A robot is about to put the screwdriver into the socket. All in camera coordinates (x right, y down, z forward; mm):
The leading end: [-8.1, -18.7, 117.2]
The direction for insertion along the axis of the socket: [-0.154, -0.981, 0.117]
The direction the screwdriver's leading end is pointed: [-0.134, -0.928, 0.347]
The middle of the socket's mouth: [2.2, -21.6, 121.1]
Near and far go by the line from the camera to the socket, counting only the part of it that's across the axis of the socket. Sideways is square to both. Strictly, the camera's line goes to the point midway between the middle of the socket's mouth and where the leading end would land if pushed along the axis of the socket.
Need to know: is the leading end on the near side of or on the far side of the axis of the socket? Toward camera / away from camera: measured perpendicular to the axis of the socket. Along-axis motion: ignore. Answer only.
near side
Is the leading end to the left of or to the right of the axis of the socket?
left
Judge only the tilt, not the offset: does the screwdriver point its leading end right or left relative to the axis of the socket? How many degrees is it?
1° right
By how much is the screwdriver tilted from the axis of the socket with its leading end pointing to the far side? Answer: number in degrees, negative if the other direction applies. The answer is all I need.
14
